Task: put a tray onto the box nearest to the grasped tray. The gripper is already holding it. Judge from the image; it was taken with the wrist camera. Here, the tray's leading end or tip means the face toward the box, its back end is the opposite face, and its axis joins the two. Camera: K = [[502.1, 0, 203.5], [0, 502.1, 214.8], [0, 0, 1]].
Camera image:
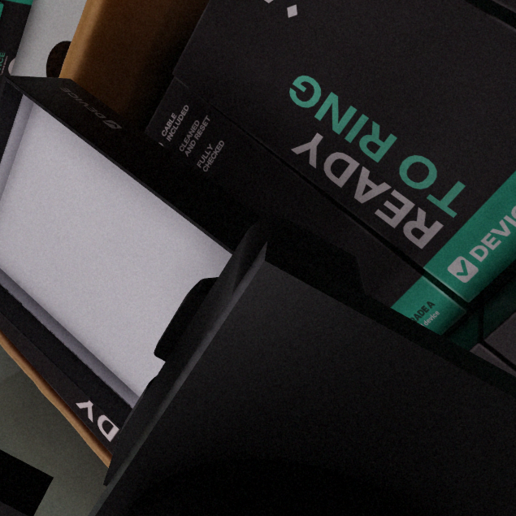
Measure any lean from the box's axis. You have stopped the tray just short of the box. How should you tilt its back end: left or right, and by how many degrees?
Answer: Left, 2°
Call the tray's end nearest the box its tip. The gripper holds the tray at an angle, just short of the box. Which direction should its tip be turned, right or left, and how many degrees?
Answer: Right, 2 degrees
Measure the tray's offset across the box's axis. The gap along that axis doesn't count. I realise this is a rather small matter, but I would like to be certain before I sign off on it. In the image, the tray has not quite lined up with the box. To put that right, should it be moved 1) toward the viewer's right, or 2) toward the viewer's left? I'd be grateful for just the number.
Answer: 1
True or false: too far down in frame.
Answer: False
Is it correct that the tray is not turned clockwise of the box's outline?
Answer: Yes
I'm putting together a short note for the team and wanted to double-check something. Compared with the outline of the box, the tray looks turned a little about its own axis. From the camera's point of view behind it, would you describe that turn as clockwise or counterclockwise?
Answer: Counterclockwise
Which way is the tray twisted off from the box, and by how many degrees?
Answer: Counterclockwise, 4°
